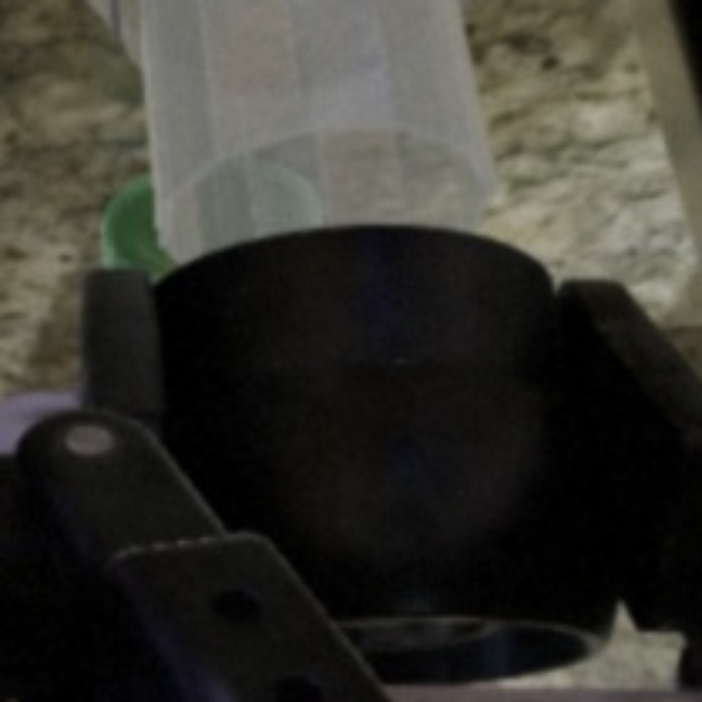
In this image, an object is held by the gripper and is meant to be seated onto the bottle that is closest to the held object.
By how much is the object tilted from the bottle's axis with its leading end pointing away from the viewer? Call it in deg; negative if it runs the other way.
-4
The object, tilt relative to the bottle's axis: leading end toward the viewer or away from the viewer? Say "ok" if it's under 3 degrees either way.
toward
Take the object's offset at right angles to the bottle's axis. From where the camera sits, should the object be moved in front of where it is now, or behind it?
behind
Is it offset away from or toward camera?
Toward
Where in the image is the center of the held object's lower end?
(340, 310)
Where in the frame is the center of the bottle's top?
(323, 216)
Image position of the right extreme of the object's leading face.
(554, 292)
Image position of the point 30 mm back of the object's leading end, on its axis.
(362, 572)
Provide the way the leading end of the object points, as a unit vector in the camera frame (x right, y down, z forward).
[-0.01, -0.91, 0.40]
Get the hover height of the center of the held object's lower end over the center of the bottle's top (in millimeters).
15.3 mm
